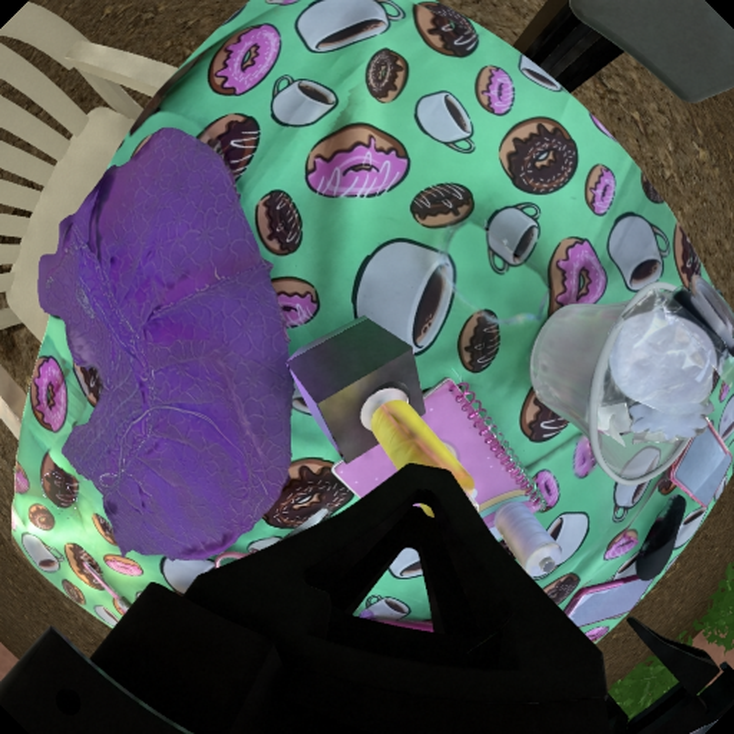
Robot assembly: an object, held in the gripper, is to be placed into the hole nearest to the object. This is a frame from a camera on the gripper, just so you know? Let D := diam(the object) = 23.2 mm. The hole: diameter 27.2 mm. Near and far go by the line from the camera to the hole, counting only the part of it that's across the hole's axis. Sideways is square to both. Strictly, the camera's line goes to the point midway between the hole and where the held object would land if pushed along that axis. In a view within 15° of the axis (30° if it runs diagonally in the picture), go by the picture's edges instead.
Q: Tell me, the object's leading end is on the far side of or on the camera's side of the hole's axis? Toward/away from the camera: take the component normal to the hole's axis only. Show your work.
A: Leading end at [384, 409], hole at [386, 407]
Gap along the axis ≈ 5.8 mm
Pushed straight in, it lands at [377, 403]
Its miss has a component of 9.2 px towards the camera
Scale that way ≈ 1.49 px/mm
Offset = 9.2 / 1.49 = 6.2 mm
=> camera's side
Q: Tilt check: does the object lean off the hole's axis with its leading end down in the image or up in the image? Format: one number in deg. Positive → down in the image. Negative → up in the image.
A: -6
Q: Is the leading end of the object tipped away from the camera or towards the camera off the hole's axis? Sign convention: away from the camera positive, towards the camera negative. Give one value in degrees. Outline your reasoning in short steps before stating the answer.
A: Leading end at [384, 409]
30 mm back along its center line: [416, 452]
If it were straight, that would be at [425, 449]
The difference has a component of 4.3 px towards the camera
At about 1.43 px/mm, that's 4.3 / 1.43 = 3.0 mm
Its tail end leans asin(3.0 / 30) = 6° that way, so its leading end points away from the camera
=> 6
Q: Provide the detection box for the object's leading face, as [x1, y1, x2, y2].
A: [360, 387, 407, 431]
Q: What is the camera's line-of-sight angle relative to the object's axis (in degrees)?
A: 42
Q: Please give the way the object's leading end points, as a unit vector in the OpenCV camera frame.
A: [-0.36, -0.44, 0.82]
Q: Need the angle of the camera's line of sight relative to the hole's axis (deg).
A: 48
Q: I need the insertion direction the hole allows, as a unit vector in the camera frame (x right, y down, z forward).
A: [-0.49, -0.43, 0.76]
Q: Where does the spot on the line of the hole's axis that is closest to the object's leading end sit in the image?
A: [393, 413]
